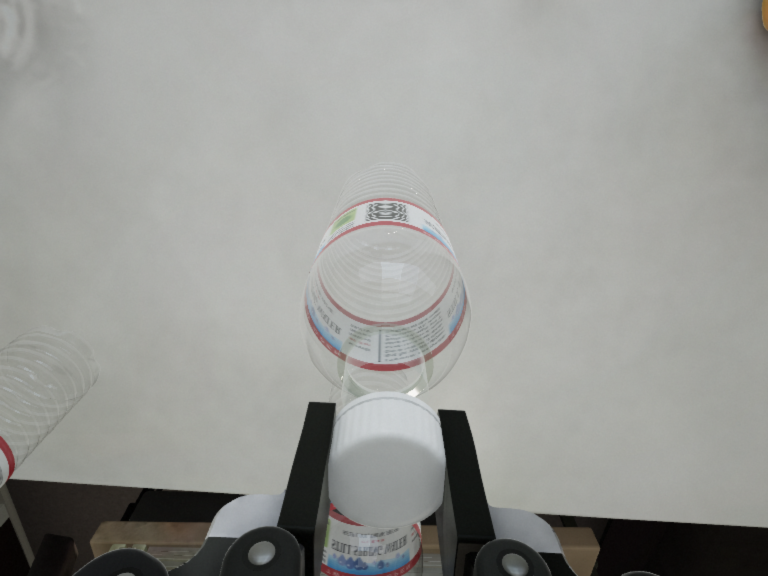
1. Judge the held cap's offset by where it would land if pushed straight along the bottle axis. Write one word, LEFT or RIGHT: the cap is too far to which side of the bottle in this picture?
RIGHT
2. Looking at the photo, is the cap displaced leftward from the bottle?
No
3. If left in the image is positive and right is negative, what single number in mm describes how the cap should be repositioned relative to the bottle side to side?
+0.7 mm
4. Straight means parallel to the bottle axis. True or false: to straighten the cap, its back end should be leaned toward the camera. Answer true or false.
false
